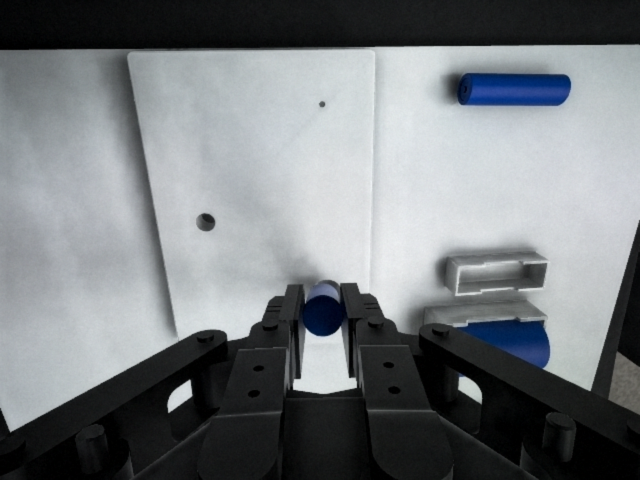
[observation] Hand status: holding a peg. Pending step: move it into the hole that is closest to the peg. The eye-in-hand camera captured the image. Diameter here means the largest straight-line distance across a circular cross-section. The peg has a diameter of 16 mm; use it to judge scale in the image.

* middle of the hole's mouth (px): (326, 294)
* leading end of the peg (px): (323, 298)
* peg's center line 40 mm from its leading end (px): (322, 312)
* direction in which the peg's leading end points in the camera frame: [0.01, 0.03, 1.00]
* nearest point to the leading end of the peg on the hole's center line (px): (328, 301)
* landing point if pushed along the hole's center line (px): (321, 291)
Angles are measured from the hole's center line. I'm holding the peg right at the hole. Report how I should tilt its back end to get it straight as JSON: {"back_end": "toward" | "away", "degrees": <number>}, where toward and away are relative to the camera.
{"back_end": "away", "degrees": 22}
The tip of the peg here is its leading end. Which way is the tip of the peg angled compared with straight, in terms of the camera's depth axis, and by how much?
Away from the camera, 22°
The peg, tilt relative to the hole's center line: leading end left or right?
right
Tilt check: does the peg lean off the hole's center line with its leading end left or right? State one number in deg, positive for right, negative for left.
2
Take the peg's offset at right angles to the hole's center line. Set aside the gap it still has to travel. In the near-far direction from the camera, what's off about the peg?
It's too near the camera.
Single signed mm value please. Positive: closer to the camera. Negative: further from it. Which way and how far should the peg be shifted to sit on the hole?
-2.1
